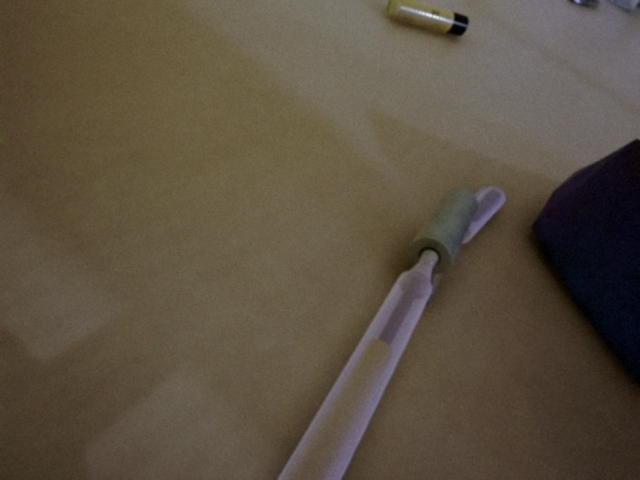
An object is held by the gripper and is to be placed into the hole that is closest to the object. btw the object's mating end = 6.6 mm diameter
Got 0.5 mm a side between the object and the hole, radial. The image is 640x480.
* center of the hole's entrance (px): (429, 256)
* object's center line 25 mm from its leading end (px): (405, 303)
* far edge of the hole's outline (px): (425, 264)
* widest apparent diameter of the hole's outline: 23 px
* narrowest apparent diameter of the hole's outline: 18 px
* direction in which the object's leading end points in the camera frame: [0.47, -0.50, 0.73]
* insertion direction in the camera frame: [0.49, -0.53, 0.69]
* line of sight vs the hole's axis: 40°
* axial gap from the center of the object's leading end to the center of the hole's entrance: 2.1 mm
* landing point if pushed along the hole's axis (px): (432, 253)
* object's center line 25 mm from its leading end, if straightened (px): (402, 306)
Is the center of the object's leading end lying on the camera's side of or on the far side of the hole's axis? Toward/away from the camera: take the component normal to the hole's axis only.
camera's side
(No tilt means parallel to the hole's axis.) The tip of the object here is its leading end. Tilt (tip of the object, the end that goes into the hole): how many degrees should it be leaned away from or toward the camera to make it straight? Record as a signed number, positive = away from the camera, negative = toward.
-3°
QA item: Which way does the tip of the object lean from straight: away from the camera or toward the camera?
The tip leans 3° away from the camera.
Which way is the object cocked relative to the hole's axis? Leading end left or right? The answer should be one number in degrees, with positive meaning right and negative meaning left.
-1
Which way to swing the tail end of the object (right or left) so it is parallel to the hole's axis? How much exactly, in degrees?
1° left
